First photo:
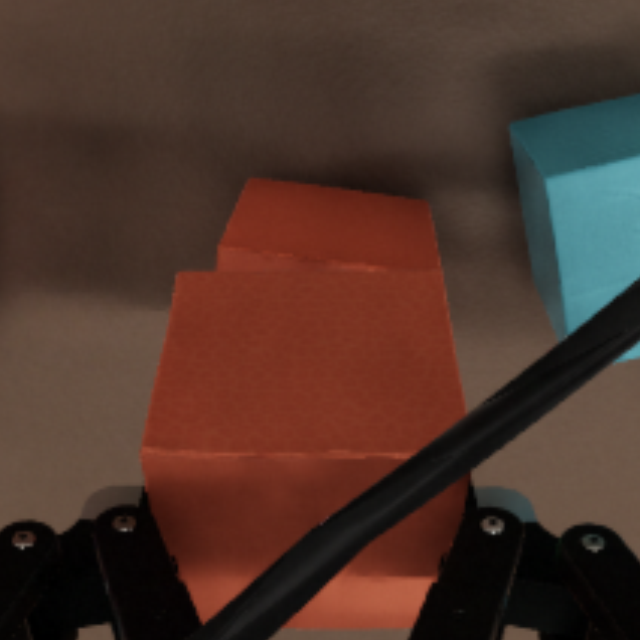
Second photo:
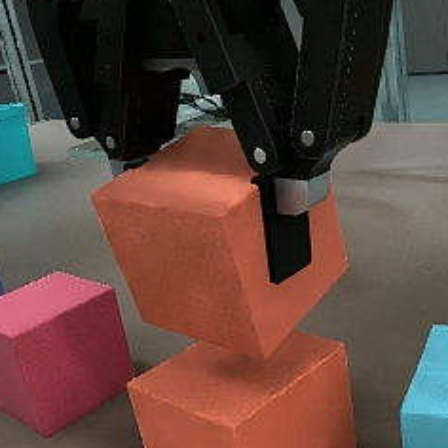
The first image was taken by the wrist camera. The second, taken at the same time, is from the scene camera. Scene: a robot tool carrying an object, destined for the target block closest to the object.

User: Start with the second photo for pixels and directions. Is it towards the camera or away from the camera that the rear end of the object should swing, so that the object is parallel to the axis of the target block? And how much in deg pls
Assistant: 10° away

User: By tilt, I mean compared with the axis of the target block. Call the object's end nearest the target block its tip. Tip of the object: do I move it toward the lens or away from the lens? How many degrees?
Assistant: Toward the lens, 10°

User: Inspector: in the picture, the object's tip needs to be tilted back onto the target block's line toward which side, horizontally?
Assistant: Left

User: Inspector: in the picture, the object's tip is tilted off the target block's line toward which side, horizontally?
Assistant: Right

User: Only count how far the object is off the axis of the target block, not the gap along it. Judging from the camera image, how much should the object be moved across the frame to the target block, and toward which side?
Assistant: 8.7 mm toward the left

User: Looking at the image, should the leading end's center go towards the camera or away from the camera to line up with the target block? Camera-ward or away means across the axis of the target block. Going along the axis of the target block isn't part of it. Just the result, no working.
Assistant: Towards

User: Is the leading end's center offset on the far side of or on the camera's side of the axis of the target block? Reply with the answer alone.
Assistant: Far side

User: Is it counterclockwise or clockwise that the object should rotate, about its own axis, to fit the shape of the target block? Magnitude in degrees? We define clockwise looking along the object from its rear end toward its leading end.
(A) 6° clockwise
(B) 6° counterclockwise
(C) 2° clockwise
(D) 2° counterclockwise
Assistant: A

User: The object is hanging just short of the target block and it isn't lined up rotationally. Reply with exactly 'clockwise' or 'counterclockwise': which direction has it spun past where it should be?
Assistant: counterclockwise

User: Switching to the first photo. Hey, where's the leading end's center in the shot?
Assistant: (310, 365)

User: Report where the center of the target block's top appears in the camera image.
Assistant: (317, 364)

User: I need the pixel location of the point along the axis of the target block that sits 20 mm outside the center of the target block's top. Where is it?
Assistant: (313, 404)

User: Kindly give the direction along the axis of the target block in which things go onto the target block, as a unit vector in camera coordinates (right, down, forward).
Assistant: [0.05, -0.39, 0.92]

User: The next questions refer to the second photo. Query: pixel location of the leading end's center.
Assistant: (246, 296)

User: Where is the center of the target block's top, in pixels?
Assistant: (236, 362)

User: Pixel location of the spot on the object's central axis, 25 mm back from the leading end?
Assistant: (231, 242)

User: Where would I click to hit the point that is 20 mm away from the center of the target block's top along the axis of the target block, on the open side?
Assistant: (227, 316)

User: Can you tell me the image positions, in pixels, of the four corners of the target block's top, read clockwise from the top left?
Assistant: (125, 381), (240, 313), (346, 342), (230, 428)

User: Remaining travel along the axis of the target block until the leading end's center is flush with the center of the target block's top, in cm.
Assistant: 2.23 cm

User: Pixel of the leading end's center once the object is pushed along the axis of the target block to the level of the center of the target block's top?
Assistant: (255, 345)

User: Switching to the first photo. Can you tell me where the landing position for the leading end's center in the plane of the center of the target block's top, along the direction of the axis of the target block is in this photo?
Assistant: (315, 322)
